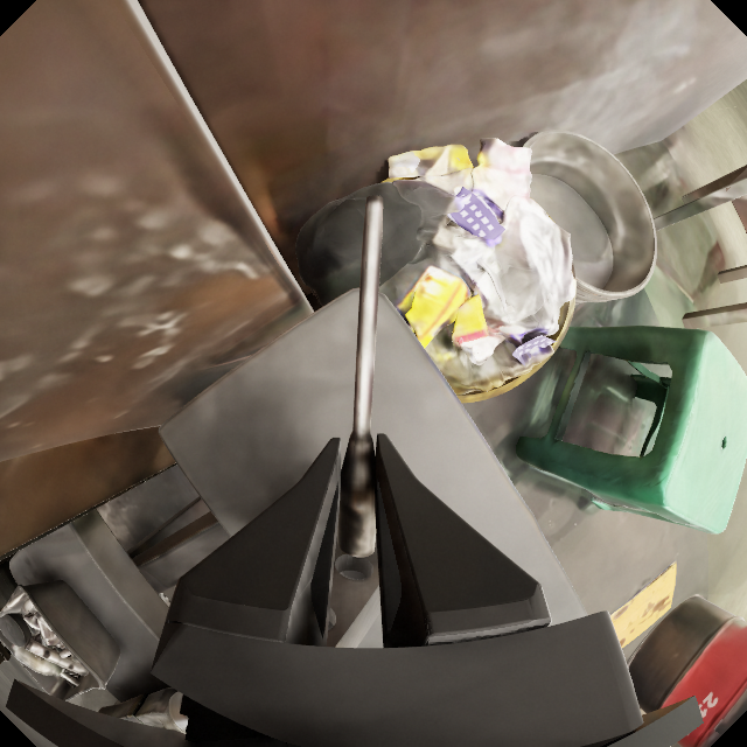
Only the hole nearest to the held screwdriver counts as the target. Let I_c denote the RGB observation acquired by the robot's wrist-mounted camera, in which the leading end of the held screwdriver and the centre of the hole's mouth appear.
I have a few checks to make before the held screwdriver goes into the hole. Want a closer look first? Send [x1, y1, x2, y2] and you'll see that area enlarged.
[230, 410, 450, 630]
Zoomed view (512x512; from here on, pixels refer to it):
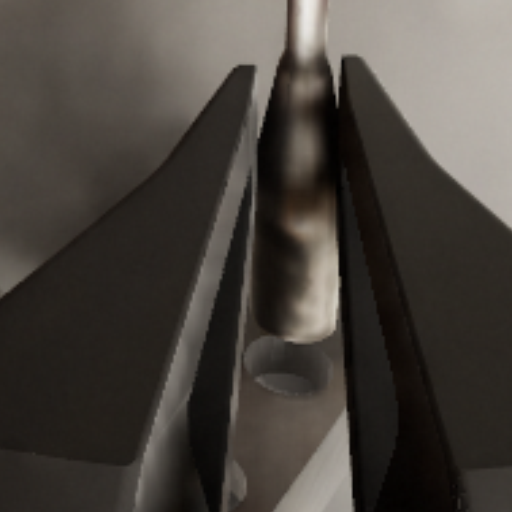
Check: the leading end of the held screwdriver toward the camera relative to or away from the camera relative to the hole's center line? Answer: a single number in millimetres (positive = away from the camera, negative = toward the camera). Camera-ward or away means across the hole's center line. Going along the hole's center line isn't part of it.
+4.9
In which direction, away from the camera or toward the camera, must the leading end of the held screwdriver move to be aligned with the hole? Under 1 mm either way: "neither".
Toward
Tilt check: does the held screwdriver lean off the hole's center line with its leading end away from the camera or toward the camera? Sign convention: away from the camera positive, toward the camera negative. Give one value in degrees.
-5
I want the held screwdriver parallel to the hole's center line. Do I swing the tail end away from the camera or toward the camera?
Toward
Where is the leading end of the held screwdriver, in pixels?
(292, 318)
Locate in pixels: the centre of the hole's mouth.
(288, 364)
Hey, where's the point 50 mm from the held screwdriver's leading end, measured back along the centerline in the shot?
(307, 47)
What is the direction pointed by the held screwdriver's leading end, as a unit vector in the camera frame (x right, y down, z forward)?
[-0.06, 0.97, 0.23]
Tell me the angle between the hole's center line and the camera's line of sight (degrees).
40 degrees
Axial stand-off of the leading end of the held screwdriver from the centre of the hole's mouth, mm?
6.6 mm
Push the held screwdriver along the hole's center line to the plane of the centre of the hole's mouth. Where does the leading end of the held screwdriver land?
(291, 343)
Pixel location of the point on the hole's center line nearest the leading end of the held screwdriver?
(289, 339)
